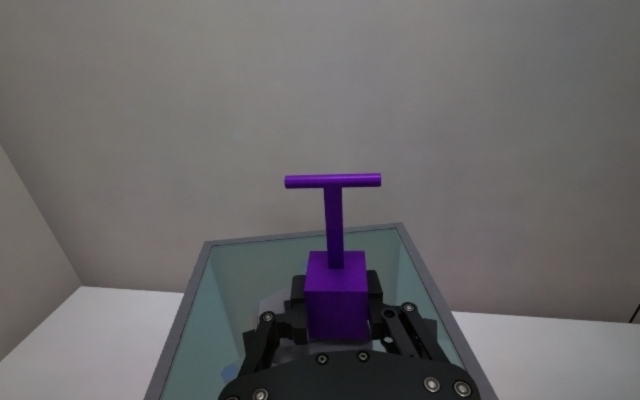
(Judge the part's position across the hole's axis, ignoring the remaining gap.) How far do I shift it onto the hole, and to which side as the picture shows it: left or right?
15.4 mm to the left
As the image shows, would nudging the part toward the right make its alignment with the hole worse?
Yes
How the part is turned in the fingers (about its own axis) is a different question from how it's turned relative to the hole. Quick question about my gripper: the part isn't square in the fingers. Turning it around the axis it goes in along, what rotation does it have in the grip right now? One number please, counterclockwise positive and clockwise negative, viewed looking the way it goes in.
-5.9°
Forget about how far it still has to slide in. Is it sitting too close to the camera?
Yes
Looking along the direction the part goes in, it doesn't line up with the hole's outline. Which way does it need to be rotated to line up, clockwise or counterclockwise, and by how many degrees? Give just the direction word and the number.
counterclockwise 9.8
